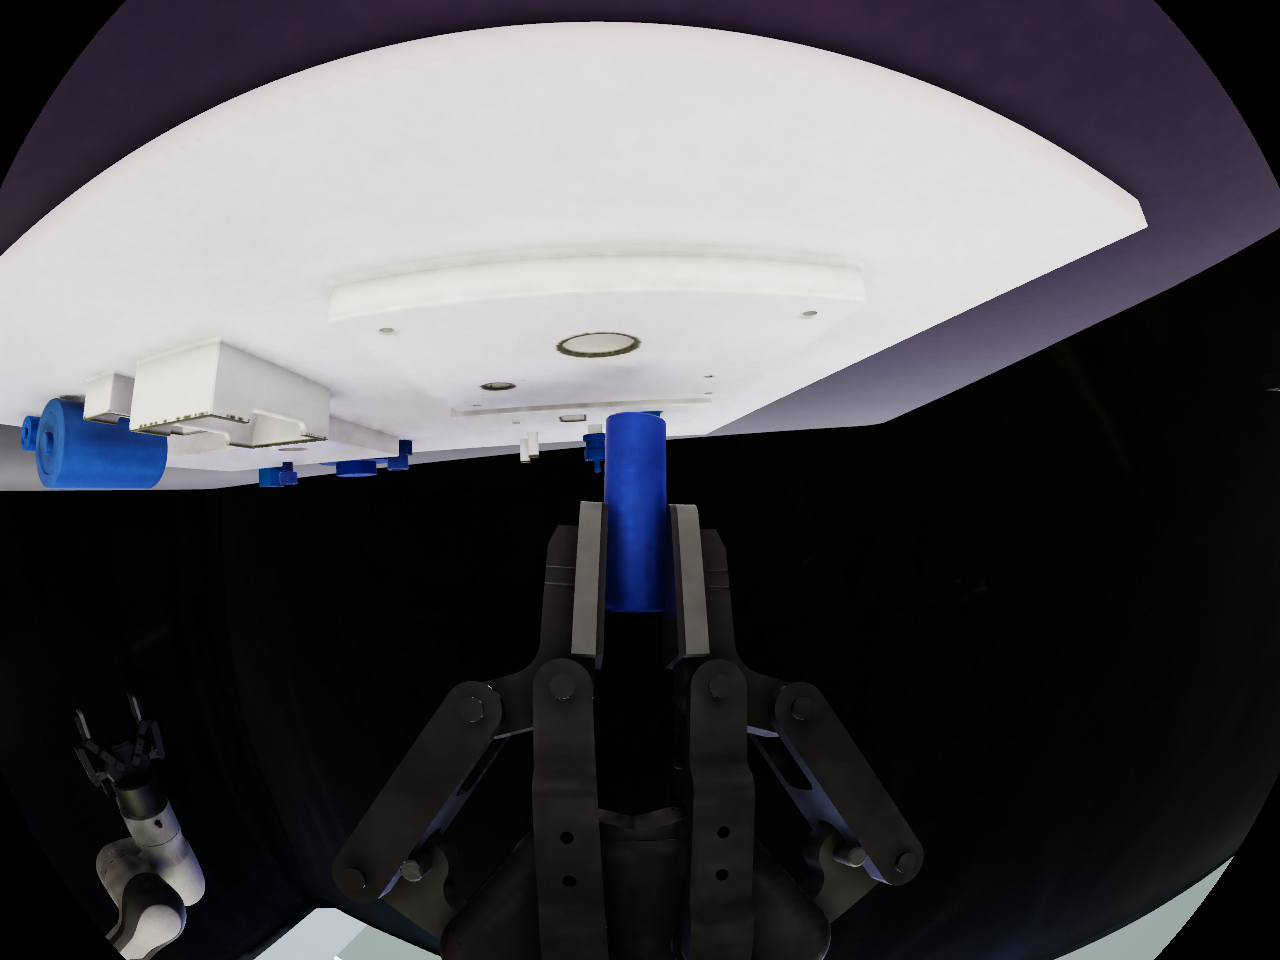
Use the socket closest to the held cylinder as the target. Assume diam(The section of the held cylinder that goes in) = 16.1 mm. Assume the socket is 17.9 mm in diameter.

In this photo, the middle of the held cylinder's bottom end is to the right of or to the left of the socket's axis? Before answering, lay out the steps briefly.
Leading end at (635, 419), socket at (598, 346)
Gap along the axis ≈ 17.5 mm
Pushed straight in, it lands at (631, 355)
Its miss has a component of 32.7 px to the right
Scale that way ≈ 3.9 px/mm
Offset = 32.7 / 3.9 = 8.4 mm
So: right
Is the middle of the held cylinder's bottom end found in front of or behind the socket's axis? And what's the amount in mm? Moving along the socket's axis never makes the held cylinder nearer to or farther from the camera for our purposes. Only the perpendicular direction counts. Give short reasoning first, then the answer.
Leading end at (635, 419), socket at (598, 346)
Gap along the axis ≈ 17.5 mm
Pushed straight in, it lands at (631, 355)
Its miss has a component of 11.1 px away from the viewer
Scale that way ≈ 1.09 px/mm
Offset = 11.1 / 1.09 = 10.2 mm
So: 10.2 mm behind
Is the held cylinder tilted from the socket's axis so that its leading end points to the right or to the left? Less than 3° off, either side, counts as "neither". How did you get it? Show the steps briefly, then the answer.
Leading end at (635, 419)
30 mm back along its center line: (634, 534)
If it were straight, that would be at (643, 533)
The difference has a component of 8.9 px to the left
At about 3.92 px/mm, that's 8.9 / 3.92 = 2.3 mm
Its tail end leans asin(2.3 / 30) = 4° that way, so its leading end points to the right
So: right
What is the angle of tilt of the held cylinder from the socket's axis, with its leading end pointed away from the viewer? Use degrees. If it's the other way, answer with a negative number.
+9
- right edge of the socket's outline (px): (635, 343)
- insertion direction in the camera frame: [-0.06, -1.00, 0.02]
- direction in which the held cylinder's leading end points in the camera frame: [0.01, -0.98, 0.18]
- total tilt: 10°
